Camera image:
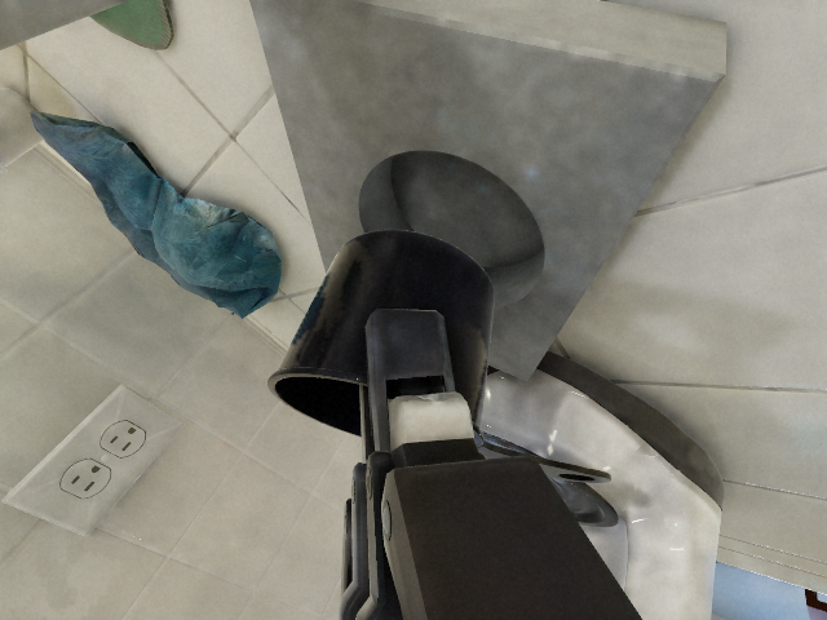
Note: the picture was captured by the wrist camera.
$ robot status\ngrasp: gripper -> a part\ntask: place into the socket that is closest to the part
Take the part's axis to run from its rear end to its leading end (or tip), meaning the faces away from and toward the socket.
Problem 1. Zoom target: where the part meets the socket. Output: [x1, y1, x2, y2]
[270, 10, 690, 430]
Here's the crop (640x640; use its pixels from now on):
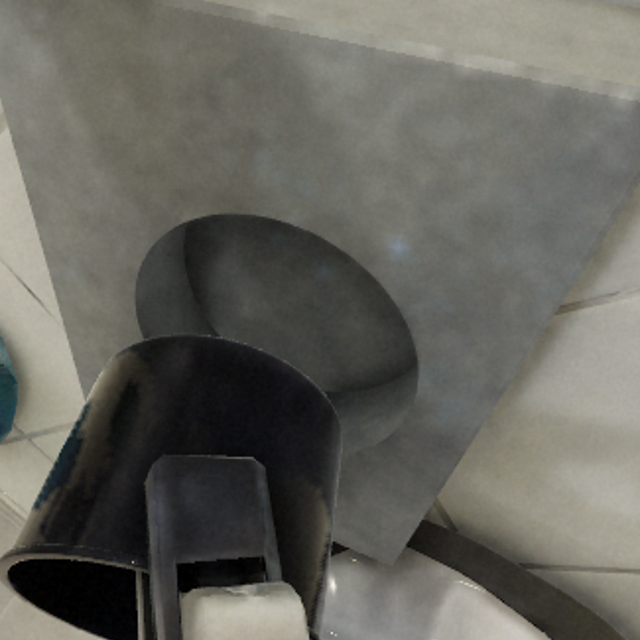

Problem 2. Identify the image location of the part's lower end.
[219, 416]

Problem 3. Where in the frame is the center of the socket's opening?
[265, 355]

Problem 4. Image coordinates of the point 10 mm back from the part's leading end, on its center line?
[211, 444]

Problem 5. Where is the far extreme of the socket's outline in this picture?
[221, 426]

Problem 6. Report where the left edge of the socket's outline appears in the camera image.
[137, 276]

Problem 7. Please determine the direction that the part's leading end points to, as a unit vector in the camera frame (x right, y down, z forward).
[0.24, -0.83, 0.50]

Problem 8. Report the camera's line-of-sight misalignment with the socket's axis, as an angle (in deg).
48°

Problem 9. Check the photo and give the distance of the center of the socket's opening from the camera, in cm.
15.2 cm

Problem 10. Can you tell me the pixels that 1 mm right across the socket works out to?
3.8

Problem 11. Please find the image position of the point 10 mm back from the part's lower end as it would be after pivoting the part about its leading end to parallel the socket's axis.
[204, 441]

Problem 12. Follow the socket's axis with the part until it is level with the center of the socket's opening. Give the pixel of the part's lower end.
[232, 395]

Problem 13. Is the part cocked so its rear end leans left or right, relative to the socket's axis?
right

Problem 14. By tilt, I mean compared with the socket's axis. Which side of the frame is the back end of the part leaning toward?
Right

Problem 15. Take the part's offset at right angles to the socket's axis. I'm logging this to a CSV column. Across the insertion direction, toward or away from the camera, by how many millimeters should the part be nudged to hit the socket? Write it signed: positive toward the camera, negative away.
21.9

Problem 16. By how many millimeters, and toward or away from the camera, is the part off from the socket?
21.9 mm away from the camera.
